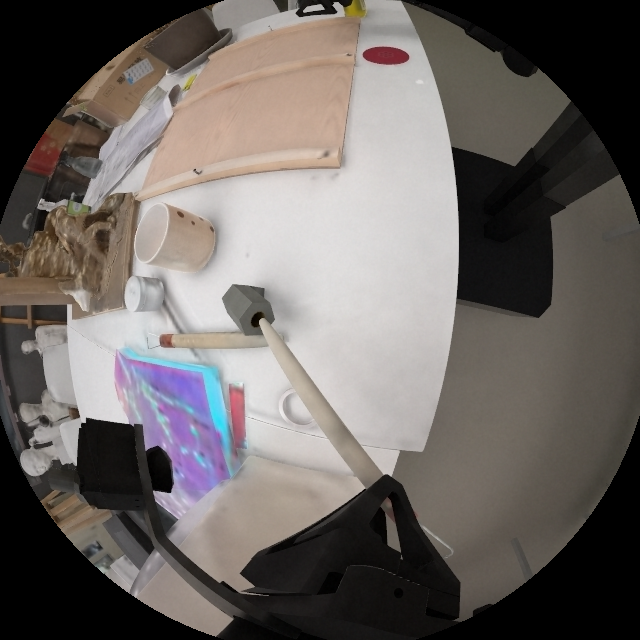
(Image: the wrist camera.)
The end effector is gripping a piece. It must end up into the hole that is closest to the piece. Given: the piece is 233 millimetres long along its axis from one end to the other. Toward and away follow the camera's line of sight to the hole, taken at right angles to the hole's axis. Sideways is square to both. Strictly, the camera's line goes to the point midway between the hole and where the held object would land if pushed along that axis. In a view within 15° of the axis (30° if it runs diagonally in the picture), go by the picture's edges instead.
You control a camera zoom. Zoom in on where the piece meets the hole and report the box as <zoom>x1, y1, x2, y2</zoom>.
<zoom>220, 270, 320, 370</zoom>
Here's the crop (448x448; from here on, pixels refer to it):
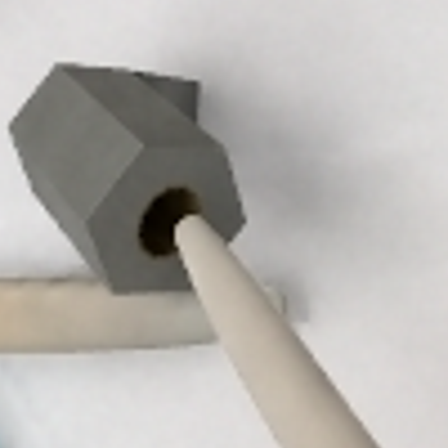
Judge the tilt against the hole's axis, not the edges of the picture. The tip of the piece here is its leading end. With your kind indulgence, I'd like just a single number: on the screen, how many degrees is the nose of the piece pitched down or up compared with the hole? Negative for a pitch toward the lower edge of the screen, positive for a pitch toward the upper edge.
+9.7°
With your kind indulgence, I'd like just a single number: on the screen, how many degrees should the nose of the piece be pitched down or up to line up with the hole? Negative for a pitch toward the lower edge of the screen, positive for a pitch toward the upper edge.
-9.7°
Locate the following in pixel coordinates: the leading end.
(186, 225)
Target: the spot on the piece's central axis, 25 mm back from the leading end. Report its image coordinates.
(236, 305)
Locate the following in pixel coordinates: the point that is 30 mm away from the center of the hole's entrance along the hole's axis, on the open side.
(236, 290)
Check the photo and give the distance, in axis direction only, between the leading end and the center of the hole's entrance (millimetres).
6.6
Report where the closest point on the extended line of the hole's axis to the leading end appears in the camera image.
(182, 236)
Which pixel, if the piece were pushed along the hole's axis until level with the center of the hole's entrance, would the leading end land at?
(172, 212)
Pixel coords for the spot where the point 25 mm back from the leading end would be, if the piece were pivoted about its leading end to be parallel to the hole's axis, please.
(245, 282)
